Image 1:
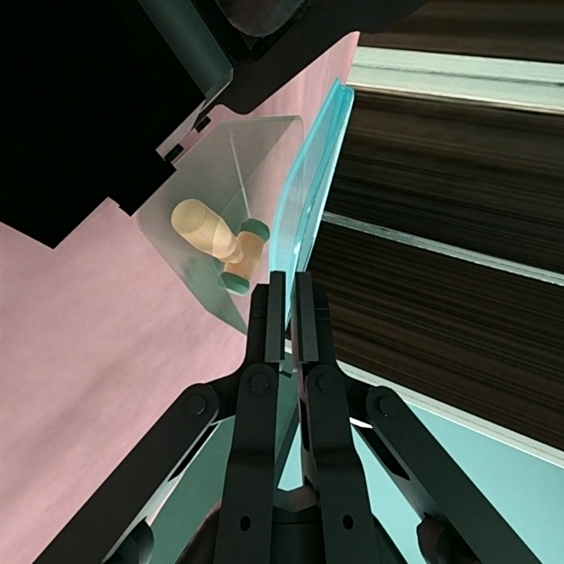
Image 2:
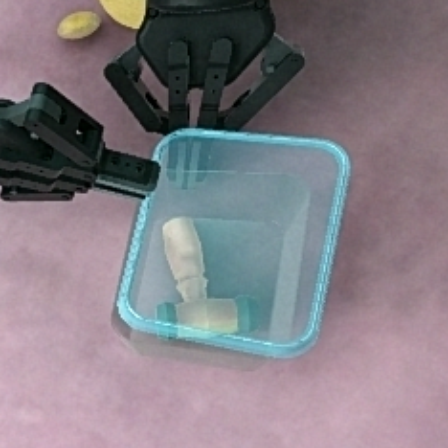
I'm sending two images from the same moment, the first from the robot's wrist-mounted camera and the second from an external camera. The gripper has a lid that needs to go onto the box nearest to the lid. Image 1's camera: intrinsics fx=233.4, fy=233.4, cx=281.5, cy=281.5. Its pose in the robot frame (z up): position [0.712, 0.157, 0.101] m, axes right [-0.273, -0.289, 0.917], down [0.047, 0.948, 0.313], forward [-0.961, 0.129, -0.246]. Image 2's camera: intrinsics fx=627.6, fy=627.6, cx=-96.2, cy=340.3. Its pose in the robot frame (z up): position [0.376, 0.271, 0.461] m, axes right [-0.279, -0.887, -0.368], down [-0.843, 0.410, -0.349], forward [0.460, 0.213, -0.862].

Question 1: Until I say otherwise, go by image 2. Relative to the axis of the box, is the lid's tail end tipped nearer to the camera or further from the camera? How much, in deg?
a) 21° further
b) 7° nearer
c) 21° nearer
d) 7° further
b
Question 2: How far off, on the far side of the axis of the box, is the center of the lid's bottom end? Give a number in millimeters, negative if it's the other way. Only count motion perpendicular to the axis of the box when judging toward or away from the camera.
8.4
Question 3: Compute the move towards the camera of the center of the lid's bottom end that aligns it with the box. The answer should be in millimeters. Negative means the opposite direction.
8.4
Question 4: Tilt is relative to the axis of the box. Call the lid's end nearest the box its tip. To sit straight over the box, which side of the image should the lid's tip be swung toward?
Right
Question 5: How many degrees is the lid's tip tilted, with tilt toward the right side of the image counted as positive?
-5°
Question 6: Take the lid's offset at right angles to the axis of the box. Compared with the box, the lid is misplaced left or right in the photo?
Right
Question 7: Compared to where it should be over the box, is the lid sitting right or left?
right
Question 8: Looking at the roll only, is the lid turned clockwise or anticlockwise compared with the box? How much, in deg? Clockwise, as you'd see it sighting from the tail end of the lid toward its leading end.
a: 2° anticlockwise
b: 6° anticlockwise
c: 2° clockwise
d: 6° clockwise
c
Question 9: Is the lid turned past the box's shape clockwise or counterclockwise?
clockwise
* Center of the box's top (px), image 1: (274, 249)
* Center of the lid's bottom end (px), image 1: (296, 234)
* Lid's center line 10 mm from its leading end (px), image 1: (311, 238)
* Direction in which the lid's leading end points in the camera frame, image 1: [-0.95, -0.29, 0.11]
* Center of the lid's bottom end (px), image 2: (229, 238)
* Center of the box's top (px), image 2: (208, 257)
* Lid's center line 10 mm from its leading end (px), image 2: (232, 232)
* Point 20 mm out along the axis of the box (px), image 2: (209, 242)
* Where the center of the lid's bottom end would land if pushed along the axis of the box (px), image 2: (228, 247)
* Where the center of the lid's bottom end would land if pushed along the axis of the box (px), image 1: (280, 229)
